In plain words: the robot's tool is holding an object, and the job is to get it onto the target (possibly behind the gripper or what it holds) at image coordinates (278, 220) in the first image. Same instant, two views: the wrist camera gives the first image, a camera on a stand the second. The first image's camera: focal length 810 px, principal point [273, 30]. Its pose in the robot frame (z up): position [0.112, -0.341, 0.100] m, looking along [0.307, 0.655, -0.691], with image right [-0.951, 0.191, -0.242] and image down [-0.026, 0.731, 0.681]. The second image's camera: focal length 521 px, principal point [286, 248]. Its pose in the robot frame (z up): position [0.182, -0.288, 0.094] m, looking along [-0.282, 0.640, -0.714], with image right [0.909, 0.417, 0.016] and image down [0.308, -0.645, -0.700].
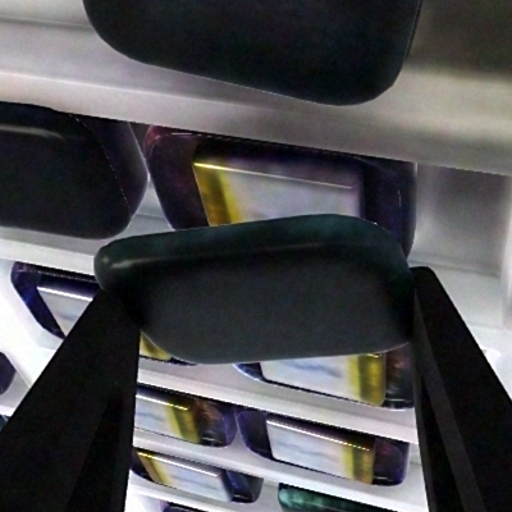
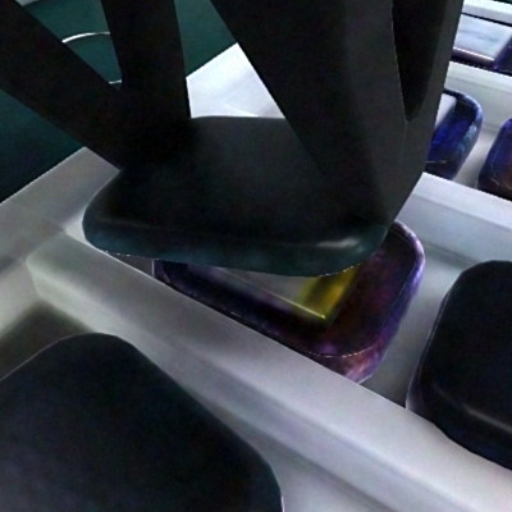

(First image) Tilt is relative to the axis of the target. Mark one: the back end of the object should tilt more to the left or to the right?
left

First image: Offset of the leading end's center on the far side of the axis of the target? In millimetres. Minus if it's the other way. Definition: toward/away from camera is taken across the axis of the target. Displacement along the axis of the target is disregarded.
-8.6

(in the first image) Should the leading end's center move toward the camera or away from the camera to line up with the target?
away

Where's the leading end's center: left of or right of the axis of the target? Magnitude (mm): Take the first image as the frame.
right, 0.6 mm

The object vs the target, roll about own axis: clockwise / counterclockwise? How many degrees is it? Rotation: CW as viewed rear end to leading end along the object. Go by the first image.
counterclockwise, 11.6°

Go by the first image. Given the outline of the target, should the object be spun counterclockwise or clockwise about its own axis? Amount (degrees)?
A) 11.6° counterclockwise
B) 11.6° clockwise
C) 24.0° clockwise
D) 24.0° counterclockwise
B

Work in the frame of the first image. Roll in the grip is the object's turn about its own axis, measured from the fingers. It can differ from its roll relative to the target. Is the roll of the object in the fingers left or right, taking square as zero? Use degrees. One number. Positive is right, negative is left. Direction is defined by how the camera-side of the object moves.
-14.9
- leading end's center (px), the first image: [263, 290]
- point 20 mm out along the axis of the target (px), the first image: [248, 327]
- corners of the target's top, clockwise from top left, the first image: [186, 162], [358, 186], [363, 274], [212, 249]
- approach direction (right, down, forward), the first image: [0.24, -0.68, 0.69]
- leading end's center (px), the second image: [249, 185]
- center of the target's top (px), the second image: [288, 240]
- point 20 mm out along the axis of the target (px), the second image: [290, 152]
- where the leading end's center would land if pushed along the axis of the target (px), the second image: [253, 262]
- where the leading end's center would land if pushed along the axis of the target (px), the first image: [289, 195]

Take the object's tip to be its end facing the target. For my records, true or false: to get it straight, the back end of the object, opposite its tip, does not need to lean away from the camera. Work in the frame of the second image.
True

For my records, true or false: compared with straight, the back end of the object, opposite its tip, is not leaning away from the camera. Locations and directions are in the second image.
False
